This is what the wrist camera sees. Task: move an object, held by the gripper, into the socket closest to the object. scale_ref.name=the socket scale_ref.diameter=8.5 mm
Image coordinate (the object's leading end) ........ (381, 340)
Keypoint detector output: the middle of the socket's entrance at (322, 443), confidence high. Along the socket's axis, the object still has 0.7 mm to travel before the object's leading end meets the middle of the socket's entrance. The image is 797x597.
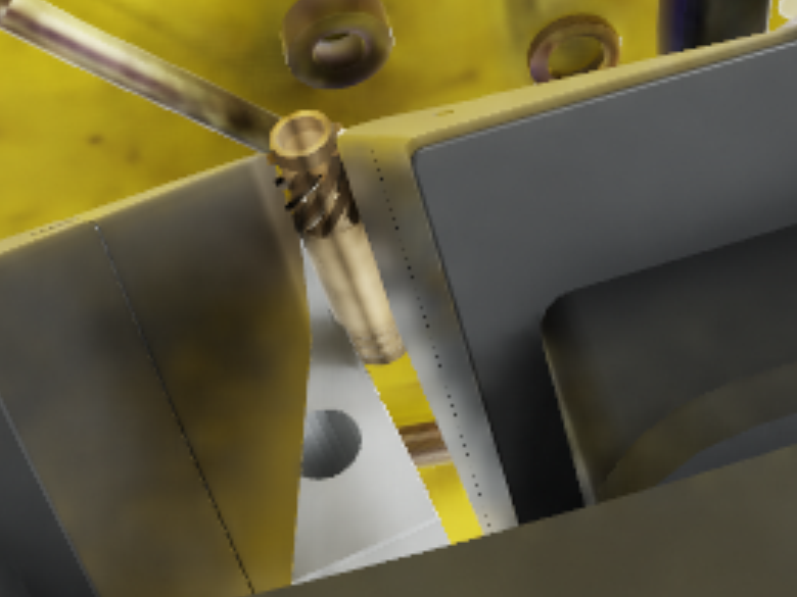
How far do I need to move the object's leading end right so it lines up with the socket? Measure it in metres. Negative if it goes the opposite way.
-0.0103
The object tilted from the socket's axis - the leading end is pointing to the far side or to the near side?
Near side
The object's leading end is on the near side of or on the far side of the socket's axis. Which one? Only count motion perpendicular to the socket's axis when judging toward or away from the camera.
Far side
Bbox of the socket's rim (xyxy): [283, 409, 362, 479]
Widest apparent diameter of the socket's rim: 81 px
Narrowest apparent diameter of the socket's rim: 68 px
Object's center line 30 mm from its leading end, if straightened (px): (315, 167)
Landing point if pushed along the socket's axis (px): (383, 344)
